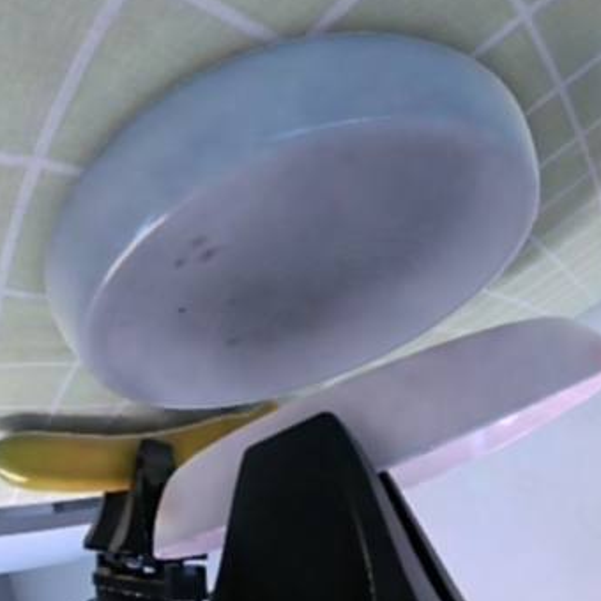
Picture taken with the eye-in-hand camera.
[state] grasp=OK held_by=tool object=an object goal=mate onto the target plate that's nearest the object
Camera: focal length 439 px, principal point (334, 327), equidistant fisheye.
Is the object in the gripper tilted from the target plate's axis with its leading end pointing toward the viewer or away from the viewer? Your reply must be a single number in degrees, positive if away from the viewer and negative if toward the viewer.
4
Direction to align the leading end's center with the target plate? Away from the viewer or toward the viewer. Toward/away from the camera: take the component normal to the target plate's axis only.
toward
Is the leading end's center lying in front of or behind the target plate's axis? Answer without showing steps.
behind
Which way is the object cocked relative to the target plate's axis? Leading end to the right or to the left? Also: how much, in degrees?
1° right
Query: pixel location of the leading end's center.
(381, 431)
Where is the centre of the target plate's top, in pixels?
(331, 316)
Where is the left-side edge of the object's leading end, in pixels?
(194, 500)
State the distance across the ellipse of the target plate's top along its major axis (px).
487
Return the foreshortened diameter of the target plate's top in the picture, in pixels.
230
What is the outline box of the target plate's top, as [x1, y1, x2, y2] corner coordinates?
[83, 126, 540, 410]
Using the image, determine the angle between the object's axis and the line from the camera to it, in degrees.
80
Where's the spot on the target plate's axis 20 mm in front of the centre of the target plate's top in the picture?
(353, 367)
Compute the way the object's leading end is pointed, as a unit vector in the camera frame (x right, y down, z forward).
[-0.34, -0.84, 0.42]
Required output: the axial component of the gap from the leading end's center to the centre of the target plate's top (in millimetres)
40.3
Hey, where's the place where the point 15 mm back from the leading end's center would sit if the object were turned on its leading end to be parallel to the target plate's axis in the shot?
(396, 466)
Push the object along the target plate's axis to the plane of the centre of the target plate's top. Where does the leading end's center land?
(343, 341)
